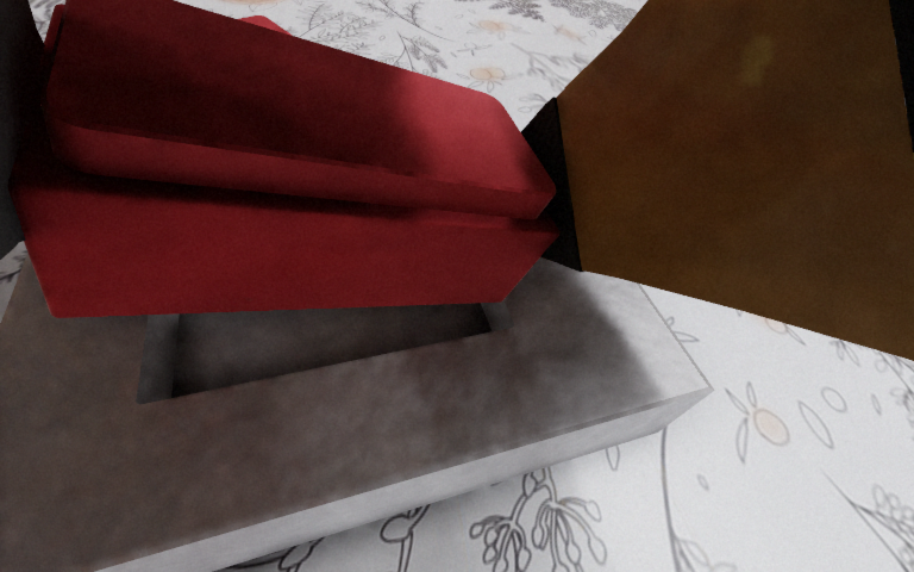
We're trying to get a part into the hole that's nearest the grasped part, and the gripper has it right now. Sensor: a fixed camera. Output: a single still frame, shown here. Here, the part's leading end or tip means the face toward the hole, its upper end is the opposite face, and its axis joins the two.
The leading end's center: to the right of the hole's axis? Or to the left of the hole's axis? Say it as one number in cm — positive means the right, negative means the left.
-0.09
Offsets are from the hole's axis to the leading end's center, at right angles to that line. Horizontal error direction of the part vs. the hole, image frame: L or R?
L
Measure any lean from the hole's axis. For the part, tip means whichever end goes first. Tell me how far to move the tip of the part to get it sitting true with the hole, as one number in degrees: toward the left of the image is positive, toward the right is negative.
-19°
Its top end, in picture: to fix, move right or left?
left
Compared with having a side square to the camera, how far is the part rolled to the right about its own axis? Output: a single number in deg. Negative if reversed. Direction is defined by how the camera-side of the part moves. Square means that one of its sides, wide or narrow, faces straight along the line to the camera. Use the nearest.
+21
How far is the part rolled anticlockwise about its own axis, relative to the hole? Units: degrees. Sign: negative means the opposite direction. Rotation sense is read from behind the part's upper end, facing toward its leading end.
+4
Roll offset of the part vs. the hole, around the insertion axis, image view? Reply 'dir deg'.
ccw 4
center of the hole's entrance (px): (335, 289)
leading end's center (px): (319, 230)
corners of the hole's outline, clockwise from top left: (157, 252), (464, 214), (515, 326), (135, 405)
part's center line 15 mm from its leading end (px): (342, 159)
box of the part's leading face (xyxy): [49, 137, 503, 319]
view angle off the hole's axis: 39°
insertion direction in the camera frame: [-0.12, 0.62, 0.78]
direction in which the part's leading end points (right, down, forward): [-0.43, 0.60, 0.67]
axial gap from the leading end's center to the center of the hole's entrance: 1.61 cm
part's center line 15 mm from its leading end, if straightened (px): (305, 154)
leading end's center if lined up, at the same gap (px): (325, 230)
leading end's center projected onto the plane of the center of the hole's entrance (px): (330, 289)
